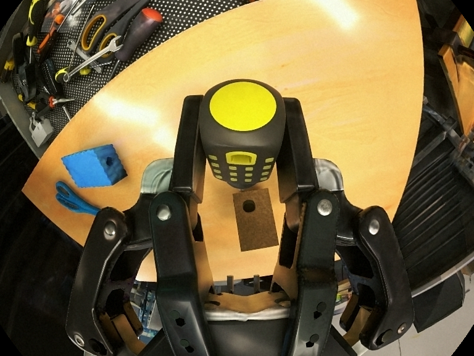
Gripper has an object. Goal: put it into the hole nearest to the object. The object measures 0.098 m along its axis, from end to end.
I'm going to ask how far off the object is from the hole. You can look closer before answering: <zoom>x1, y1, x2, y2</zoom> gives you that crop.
<zoom>200, 130, 300, 230</zoom>
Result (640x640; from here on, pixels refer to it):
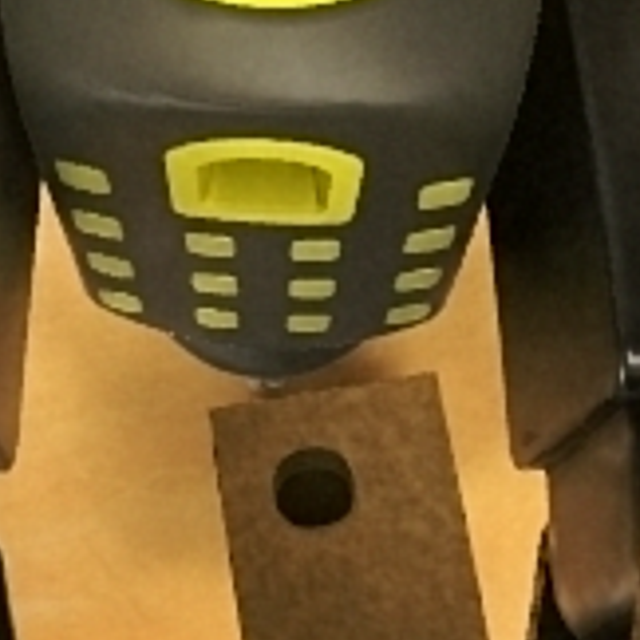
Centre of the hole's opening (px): [314, 487]
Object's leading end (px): [265, 379]
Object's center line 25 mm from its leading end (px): [267, 311]
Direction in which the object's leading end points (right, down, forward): [0.01, 0.33, 0.94]
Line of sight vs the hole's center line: 13°
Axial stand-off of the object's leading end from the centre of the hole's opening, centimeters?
Hard to tell from nearly end-on: about 2.10 to 3.90 cm. A side view would settle it.
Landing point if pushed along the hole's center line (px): [275, 437]
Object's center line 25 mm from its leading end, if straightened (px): [252, 304]
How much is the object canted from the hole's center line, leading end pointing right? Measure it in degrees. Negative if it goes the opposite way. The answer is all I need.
-4
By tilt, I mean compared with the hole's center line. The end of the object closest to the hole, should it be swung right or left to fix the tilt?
It should be swung right.
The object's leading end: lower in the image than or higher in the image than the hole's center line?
Higher
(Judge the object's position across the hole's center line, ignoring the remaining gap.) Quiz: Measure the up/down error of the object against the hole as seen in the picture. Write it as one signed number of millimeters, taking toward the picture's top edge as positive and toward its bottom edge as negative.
+7.5 mm
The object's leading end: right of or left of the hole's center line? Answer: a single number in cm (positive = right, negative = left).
-0.55
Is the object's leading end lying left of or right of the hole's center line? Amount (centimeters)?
0.55 cm left
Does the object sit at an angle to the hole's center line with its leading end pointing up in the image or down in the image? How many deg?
2° up
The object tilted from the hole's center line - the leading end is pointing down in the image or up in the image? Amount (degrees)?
2° up
